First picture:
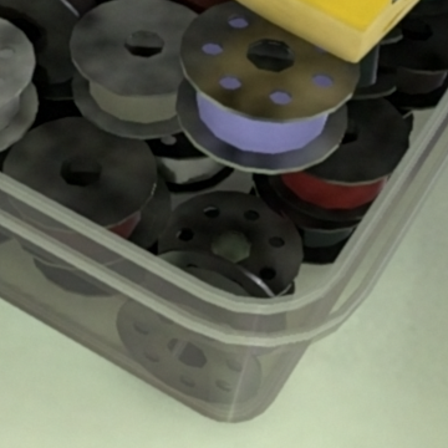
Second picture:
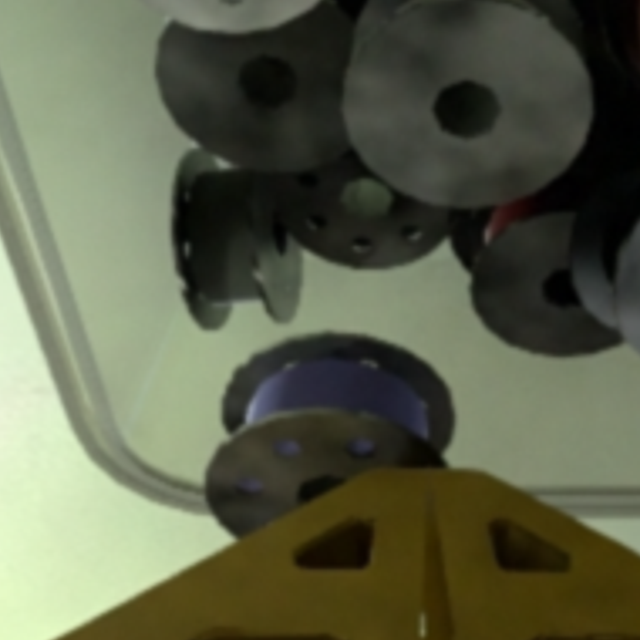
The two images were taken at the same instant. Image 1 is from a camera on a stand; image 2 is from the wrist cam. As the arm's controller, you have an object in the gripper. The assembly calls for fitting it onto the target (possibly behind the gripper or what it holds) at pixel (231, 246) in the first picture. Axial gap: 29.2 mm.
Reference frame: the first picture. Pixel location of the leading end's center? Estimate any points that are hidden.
(261, 109)

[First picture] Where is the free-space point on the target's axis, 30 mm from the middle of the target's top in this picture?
(253, 97)

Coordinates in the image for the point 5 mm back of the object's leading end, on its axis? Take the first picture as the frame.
(266, 79)

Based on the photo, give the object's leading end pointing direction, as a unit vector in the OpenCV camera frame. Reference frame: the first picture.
[-0.13, 0.68, 0.72]

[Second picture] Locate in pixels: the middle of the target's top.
(366, 199)

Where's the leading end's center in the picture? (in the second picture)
(339, 414)

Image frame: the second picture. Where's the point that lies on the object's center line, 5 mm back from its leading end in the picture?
(334, 460)

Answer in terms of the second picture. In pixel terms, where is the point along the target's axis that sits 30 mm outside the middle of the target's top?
(341, 410)

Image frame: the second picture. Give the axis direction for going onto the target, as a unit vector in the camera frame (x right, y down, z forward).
[0.03, -0.59, 0.80]

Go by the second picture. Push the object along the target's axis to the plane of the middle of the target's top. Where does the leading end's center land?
(363, 210)

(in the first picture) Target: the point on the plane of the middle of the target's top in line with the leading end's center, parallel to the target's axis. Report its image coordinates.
(238, 253)

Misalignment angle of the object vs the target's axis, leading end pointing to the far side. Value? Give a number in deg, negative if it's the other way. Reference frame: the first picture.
-0.7

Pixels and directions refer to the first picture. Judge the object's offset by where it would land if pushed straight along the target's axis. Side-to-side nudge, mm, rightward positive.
-1.2 mm

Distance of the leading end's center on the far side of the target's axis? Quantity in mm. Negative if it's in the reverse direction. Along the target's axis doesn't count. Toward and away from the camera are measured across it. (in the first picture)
-1.0

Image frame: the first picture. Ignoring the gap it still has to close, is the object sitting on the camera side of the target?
Yes

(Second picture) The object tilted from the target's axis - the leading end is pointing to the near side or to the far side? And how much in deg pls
far side, 0.1°

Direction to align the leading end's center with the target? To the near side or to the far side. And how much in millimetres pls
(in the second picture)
near side, 1.6 mm

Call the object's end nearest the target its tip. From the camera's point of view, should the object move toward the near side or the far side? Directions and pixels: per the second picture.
Toward the near side.
